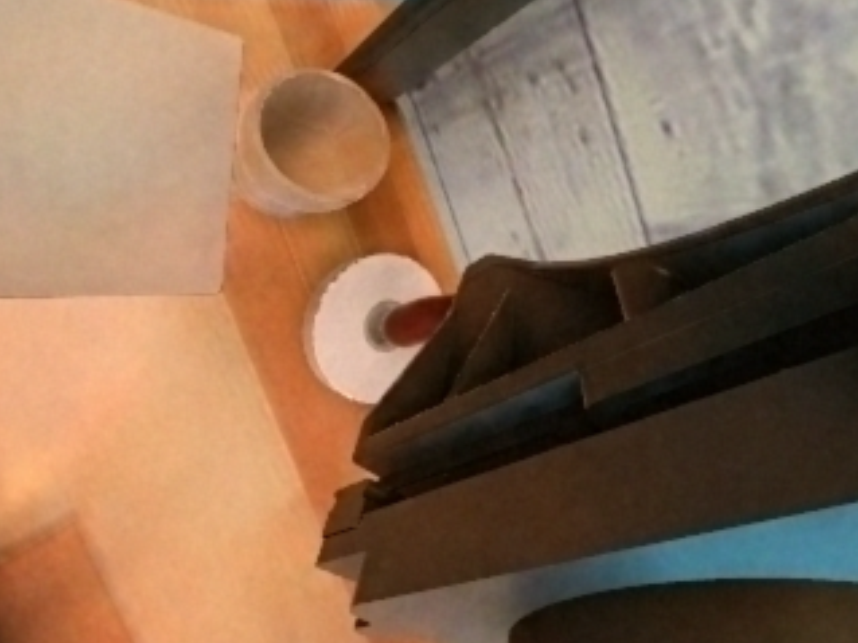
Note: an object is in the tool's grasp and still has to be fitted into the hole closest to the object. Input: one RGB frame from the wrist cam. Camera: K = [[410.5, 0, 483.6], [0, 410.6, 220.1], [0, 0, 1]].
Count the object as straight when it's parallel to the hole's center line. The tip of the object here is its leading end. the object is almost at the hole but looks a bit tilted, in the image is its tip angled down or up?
its tip is angled down.
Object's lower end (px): (395, 328)
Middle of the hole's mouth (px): (388, 325)
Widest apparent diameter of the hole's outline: 44 px
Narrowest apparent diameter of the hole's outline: 37 px
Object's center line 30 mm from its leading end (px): (441, 314)
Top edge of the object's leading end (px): (396, 310)
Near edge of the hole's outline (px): (368, 323)
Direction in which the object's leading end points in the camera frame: [-0.73, 0.34, 0.60]
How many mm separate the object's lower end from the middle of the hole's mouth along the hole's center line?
Hard to tell from this far: roughly 4 to 25 mm. A closer look would settle it.
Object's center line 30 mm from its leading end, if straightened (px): (433, 334)
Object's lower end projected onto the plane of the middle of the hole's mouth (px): (383, 327)
